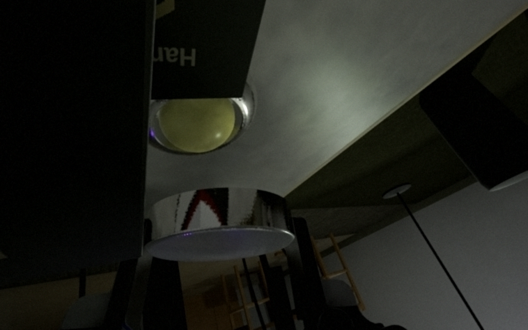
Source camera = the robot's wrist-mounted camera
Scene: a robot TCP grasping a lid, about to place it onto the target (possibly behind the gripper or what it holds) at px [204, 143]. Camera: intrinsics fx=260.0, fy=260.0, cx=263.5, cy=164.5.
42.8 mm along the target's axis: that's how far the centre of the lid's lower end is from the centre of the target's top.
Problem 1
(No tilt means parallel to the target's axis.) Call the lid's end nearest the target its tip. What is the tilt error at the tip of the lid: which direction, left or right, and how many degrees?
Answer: Right, 11.4°
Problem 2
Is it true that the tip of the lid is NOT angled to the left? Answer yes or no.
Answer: yes
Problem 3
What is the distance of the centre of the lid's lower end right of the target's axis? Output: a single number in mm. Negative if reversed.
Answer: 0.3
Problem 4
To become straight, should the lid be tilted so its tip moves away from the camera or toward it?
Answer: It should be tilted so its tip moves away from the camera.
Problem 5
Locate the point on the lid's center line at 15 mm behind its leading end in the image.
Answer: (223, 248)
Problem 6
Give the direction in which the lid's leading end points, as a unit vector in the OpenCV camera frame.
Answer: [-0.10, -0.87, 0.47]
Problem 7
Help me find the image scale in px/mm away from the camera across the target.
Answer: 1.1
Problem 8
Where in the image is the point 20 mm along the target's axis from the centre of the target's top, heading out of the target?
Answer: (211, 174)
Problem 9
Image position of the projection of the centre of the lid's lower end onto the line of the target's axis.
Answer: (221, 216)
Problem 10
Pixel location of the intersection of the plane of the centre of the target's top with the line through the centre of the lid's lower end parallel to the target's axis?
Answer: (204, 142)
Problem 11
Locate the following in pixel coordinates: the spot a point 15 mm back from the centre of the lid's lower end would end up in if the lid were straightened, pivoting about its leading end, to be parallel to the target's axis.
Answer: (229, 247)
